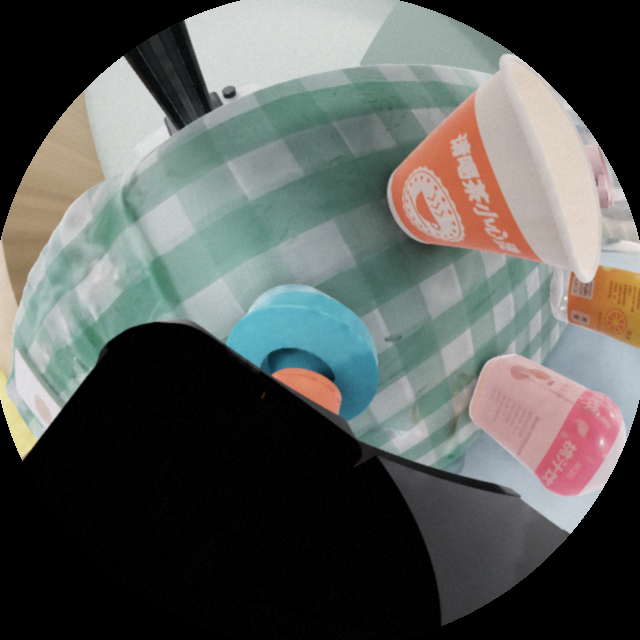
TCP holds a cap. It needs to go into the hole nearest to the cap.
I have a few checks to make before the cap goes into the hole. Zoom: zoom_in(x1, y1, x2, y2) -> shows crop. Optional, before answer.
zoom_in(220, 320, 390, 490)
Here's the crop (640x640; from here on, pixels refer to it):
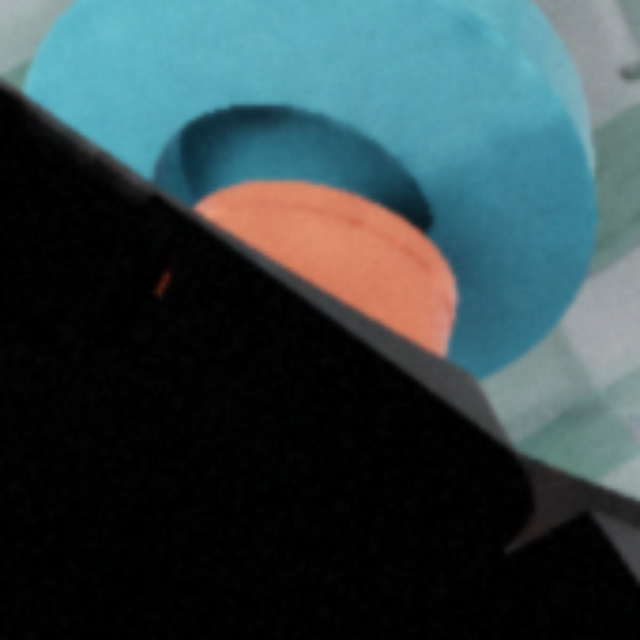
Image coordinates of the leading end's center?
(314, 282)
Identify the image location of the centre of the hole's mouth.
(288, 226)
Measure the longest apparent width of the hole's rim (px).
292
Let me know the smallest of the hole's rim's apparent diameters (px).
207
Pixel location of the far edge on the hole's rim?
(260, 313)
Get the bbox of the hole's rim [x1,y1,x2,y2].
[150, 104, 433, 324]
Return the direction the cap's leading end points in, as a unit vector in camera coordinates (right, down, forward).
[0.18, -0.53, 0.83]
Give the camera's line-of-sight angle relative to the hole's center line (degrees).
45
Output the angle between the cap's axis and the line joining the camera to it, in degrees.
53
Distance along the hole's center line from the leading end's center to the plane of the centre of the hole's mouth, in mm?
3.5 mm
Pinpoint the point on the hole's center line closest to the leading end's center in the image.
(280, 246)
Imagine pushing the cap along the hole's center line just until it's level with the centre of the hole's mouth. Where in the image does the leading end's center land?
(320, 262)
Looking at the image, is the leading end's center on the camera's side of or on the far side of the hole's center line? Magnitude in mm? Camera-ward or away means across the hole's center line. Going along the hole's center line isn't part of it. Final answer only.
4.1 mm to the far side
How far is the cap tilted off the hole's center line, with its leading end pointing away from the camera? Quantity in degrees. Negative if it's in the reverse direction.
-6
